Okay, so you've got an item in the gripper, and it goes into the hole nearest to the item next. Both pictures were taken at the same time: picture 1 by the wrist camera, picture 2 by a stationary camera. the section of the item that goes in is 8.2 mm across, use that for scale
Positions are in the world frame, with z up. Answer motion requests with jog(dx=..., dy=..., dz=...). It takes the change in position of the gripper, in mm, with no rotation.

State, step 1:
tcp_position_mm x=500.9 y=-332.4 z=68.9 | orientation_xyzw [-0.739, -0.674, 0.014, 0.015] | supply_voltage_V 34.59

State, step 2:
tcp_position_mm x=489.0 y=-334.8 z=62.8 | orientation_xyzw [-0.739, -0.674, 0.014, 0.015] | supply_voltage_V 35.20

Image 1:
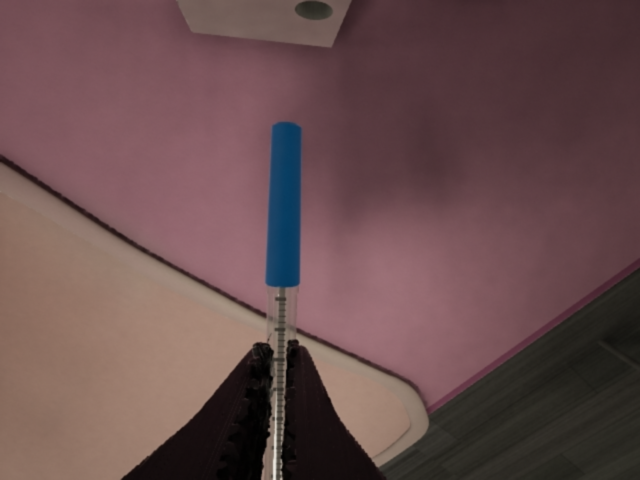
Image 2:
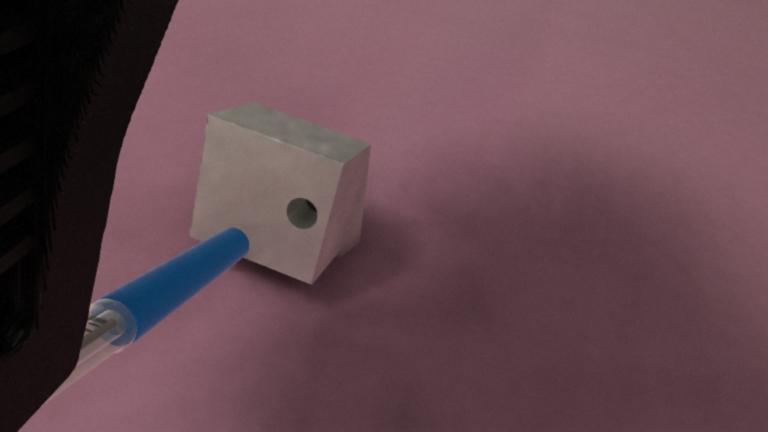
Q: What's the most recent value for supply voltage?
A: 35.20 V
